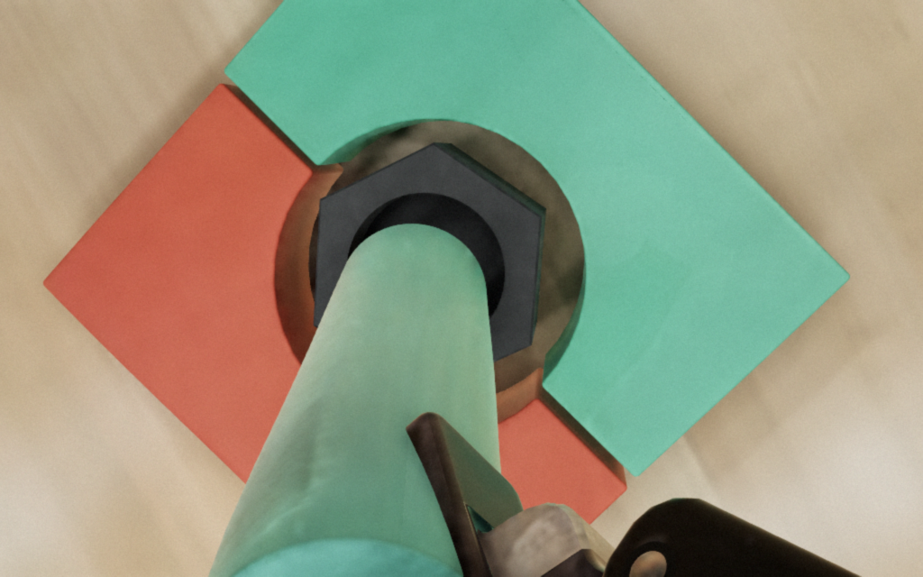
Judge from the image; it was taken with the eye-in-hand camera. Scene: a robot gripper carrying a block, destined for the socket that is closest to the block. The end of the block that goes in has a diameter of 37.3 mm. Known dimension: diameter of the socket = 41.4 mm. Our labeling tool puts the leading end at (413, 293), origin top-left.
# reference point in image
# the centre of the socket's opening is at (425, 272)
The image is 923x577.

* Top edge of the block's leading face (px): (412, 222)
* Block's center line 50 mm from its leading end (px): (401, 362)
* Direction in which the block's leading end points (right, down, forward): [0.00, -0.28, 0.96]

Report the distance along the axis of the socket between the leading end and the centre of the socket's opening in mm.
Hard to tell when looking along the axis: probably 2 to 29 mm. A side view would settle it.
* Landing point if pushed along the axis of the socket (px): (417, 290)
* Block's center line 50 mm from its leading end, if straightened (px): (375, 327)

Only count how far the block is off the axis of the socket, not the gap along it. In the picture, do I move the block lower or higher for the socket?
Move it higher in the picture.

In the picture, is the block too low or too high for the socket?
It's too low in the picture.

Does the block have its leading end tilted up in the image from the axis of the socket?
Yes

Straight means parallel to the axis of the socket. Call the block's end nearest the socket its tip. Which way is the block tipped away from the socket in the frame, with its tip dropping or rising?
rising

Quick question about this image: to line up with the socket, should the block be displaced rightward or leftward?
It should be displaced rightward.

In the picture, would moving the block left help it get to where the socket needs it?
No

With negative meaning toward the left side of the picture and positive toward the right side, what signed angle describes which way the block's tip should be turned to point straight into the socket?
+6°
